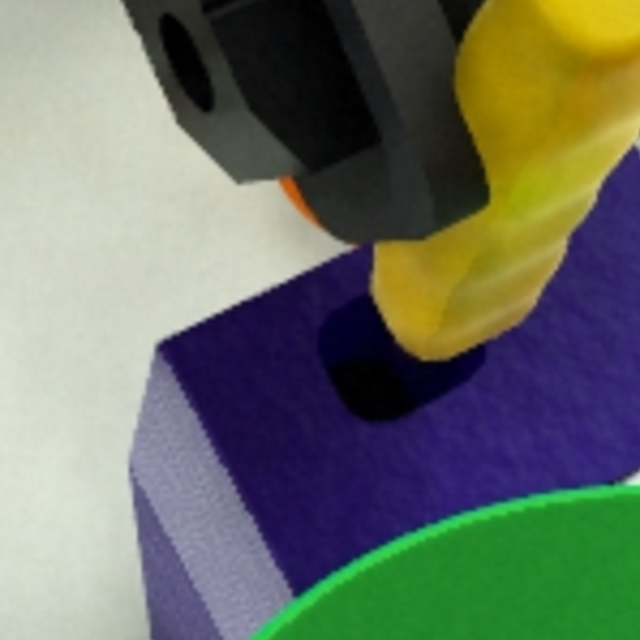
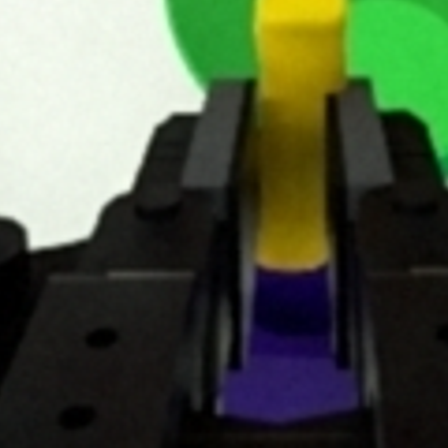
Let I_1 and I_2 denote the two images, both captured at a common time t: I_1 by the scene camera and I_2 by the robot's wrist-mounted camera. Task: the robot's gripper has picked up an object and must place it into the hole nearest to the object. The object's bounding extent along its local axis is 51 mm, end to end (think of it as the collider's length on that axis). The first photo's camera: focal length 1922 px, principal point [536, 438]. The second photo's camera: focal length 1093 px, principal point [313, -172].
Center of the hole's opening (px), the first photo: [402, 345]
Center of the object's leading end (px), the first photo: [450, 297]
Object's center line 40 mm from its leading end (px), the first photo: [575, 57]
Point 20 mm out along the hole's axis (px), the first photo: [450, 281]
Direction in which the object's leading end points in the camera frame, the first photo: [-0.23, 0.28, 0.93]
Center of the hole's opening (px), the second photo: [295, 307]
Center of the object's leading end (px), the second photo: [290, 247]
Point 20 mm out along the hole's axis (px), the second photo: [303, 217]
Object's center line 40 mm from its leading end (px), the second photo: [298, 60]
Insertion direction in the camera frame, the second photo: [-0.06, 0.89, 0.45]
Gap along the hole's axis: 13.3 mm
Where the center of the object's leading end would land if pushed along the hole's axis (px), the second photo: [286, 306]
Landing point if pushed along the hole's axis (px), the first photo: [417, 338]
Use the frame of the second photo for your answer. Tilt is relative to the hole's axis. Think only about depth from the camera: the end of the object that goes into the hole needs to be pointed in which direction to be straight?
Toward the camera
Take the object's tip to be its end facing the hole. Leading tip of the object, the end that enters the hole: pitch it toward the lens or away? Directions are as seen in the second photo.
Toward the lens
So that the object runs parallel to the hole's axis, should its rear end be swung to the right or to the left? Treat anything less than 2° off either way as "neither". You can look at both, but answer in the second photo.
neither
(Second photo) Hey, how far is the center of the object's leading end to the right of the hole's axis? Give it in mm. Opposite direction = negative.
-1.5
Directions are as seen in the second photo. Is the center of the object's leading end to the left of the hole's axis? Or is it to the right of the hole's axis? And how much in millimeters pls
Left, 1.5 mm
